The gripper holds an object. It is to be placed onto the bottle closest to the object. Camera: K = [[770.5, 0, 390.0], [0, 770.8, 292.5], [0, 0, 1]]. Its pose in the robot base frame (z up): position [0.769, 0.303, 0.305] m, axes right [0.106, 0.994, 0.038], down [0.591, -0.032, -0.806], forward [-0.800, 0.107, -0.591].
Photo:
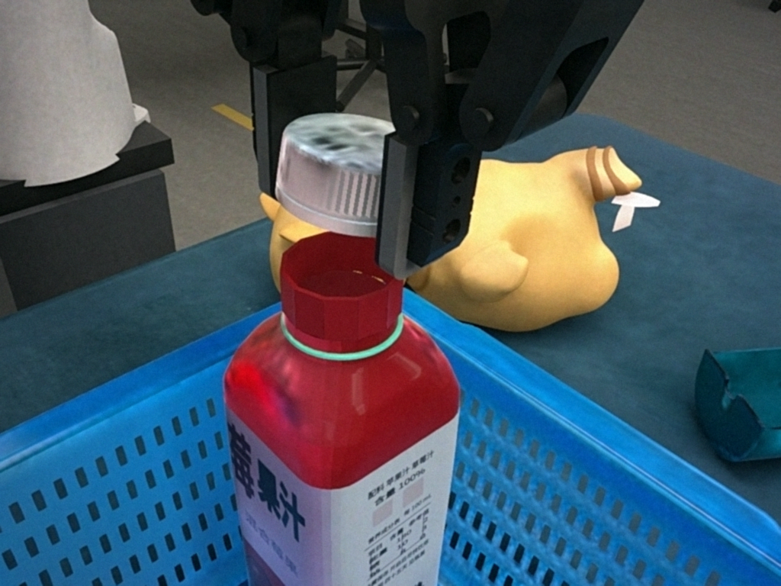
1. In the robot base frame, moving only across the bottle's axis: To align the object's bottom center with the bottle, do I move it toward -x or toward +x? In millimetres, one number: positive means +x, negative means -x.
2.2
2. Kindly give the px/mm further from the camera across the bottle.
2.1
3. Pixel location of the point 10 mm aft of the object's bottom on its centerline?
(358, 164)
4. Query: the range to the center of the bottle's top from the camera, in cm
21.0 cm
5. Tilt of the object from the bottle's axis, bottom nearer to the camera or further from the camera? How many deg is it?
5° nearer
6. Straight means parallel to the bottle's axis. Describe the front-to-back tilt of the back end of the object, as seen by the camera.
Leaning away from the camera
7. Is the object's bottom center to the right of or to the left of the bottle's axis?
right
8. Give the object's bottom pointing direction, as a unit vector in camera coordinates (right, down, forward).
[-0.17, 0.84, 0.51]
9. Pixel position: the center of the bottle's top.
(342, 263)
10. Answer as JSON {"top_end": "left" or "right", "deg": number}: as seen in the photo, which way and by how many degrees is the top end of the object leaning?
{"top_end": "right", "deg": 8}
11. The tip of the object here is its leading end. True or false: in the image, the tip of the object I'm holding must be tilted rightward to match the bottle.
True
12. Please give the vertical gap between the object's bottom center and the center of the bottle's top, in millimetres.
18.4
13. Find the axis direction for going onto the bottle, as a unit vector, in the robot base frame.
[0.00, 0.00, -1.00]
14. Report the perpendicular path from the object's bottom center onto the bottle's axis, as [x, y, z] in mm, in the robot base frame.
[2.2, -2.7, 0.0]
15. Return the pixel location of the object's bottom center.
(352, 200)
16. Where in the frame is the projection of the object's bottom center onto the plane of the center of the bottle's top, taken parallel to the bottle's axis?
(351, 258)
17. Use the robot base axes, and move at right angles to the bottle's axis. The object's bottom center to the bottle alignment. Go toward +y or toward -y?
-y
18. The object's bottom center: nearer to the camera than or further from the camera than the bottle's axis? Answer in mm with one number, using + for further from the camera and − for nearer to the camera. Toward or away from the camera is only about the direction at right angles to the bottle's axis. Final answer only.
2.3
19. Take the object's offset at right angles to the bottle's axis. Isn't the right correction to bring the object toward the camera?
Yes
